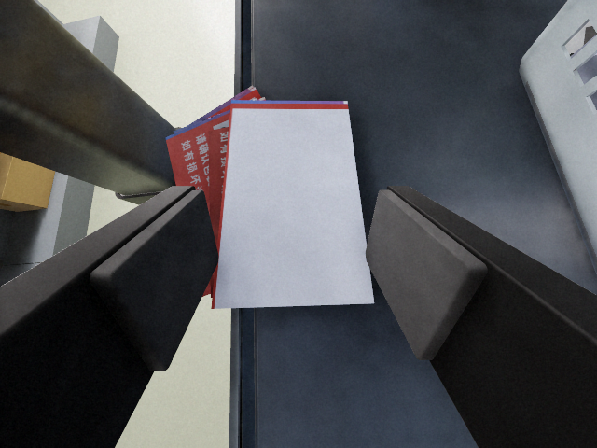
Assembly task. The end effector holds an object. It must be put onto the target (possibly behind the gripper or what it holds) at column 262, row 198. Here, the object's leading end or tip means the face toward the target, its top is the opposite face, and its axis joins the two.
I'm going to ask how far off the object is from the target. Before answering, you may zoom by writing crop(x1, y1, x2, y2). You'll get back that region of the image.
crop(110, 20, 460, 370)
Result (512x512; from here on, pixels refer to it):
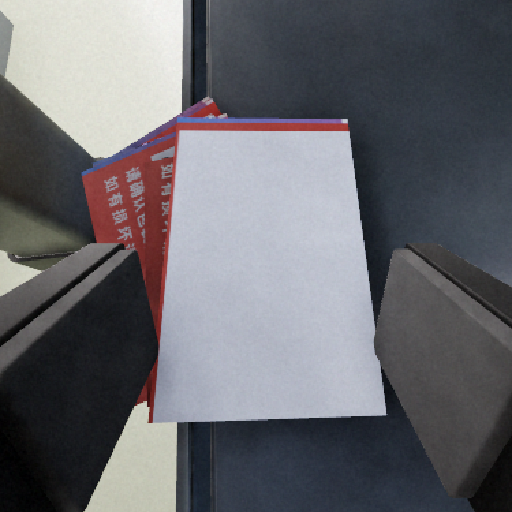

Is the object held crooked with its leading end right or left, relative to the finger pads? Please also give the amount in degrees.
Unclear from this view: probably between 20° left and 21° right. A closer look or another angle would help.

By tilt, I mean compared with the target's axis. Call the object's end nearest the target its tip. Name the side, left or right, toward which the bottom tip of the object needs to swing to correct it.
right

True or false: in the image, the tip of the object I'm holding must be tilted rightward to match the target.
True

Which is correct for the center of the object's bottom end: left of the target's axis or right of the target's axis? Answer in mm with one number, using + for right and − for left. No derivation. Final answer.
+16.3

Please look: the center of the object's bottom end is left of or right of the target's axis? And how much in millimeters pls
Right, 16.3 mm

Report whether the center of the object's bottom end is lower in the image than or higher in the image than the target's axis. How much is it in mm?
Higher, 0.4 mm

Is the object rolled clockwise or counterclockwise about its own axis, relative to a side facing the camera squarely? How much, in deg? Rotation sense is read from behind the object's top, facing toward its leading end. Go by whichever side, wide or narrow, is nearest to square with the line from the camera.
Counterclockwise, 1°

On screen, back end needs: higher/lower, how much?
Lower, 6°

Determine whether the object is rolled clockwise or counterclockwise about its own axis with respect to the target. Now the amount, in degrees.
Clockwise, 4°

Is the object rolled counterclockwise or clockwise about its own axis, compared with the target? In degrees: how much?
Clockwise, 4°

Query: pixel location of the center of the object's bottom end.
(265, 243)

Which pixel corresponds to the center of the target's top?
(222, 261)

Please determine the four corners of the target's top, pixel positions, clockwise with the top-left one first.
(142, 161), (289, 132), (325, 390), (145, 408)

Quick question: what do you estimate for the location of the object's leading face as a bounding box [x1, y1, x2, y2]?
[148, 118, 386, 423]

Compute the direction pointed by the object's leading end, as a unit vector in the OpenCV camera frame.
[-0.03, 0.31, 0.95]

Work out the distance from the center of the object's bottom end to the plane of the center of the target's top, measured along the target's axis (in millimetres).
11.9 mm

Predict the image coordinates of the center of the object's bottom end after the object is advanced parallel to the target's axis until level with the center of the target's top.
(272, 257)
